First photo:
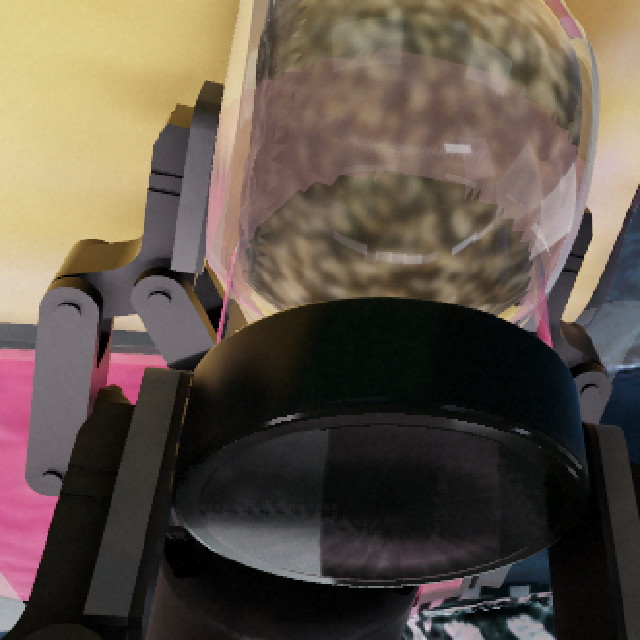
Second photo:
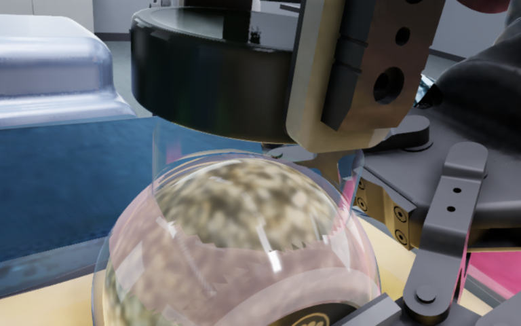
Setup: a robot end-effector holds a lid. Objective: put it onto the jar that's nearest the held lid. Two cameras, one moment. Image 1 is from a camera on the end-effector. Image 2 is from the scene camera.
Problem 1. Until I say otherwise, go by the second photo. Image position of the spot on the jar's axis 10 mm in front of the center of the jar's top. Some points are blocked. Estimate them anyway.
(261, 138)

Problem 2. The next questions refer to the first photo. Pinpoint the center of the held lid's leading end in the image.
(386, 413)

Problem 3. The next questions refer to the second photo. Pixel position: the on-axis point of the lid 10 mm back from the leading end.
(261, 58)

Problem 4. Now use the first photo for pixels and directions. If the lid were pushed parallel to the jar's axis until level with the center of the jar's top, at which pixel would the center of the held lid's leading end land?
(390, 305)

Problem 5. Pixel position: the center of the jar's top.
(388, 316)

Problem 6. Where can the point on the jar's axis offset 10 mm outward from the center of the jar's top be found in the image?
(387, 360)

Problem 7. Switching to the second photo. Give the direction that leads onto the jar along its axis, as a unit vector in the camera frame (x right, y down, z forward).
[-0.13, 0.89, 0.44]

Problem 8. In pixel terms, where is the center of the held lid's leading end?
(257, 95)

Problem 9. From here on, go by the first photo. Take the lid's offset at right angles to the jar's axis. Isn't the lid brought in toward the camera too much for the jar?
Yes

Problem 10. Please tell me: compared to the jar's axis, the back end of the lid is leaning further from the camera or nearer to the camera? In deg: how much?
Nearer, 1°

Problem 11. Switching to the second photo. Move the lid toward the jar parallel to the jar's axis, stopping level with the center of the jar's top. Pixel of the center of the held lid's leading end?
(247, 171)

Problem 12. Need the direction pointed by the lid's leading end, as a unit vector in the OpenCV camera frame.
[-0.12, 0.89, 0.44]

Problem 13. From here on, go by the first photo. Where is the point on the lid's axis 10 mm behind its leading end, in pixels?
(385, 467)

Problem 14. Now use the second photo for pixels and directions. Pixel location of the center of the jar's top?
(256, 169)
